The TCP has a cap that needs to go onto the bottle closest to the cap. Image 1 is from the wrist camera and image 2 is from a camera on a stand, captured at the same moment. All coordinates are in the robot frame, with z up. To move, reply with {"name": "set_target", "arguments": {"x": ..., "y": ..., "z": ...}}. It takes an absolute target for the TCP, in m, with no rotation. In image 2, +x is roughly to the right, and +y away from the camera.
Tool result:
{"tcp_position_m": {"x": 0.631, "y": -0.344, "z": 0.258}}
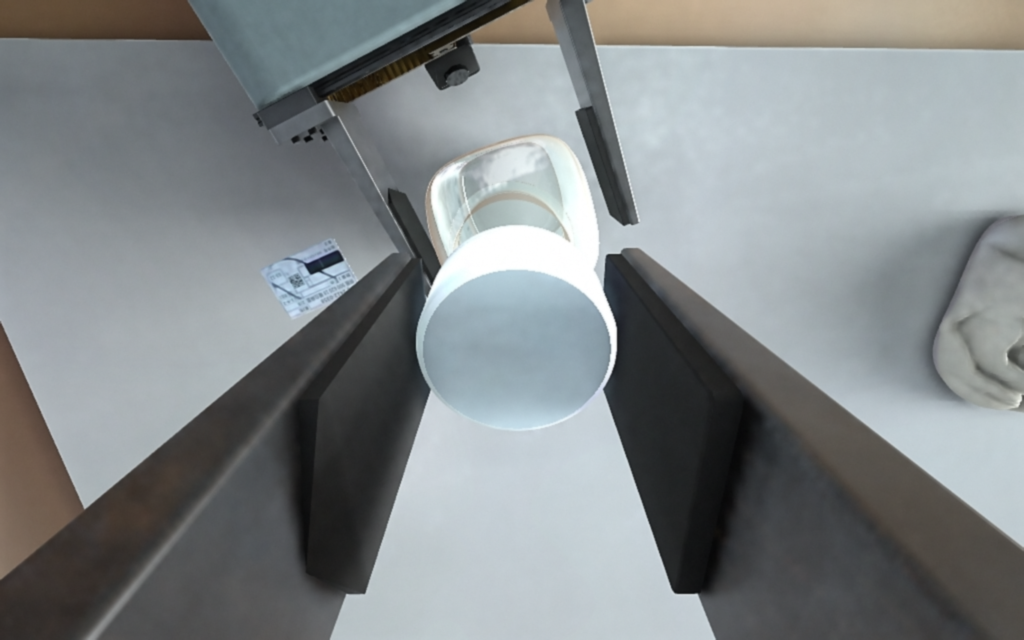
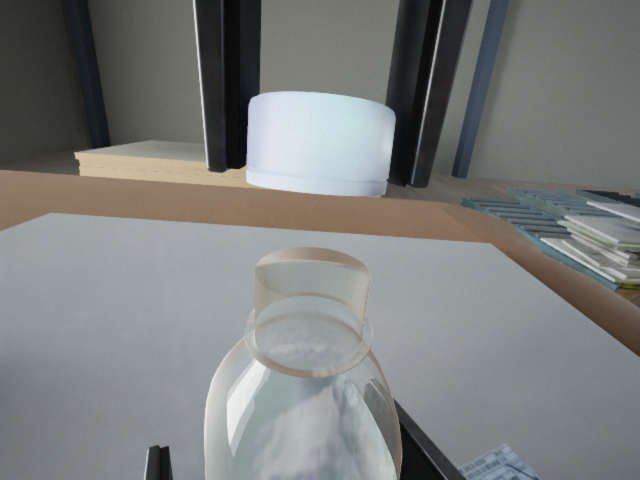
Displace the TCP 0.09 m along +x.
{"name": "set_target", "arguments": {"x": 0.721, "y": -0.344, "z": 0.258}}
